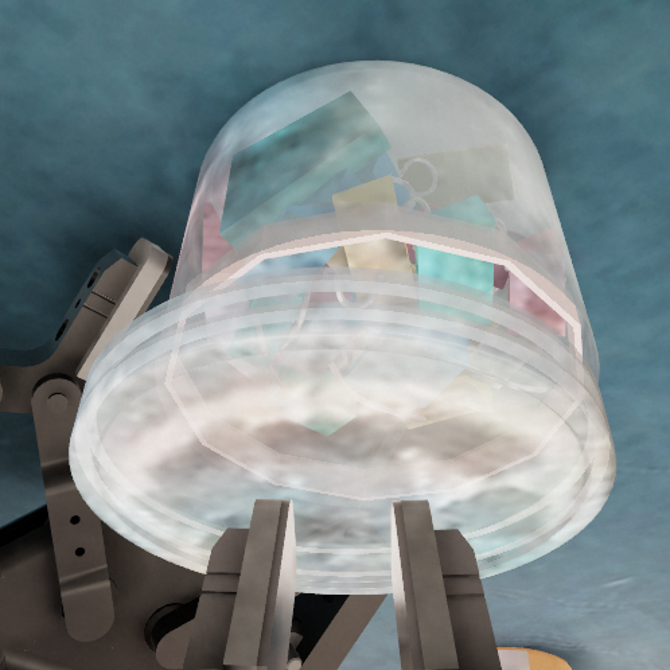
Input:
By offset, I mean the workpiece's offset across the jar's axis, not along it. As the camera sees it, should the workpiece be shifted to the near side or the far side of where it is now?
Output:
the far side
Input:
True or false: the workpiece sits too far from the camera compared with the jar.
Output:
False
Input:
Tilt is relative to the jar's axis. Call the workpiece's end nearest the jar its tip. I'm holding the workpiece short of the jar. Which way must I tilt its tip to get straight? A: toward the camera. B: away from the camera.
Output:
B
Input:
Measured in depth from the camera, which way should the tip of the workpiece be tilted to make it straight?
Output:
Away from the camera
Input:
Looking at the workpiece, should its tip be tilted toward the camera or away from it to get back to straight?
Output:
away
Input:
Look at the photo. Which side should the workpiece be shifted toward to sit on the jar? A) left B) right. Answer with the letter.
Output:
B
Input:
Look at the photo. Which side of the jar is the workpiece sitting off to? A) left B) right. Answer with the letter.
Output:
A
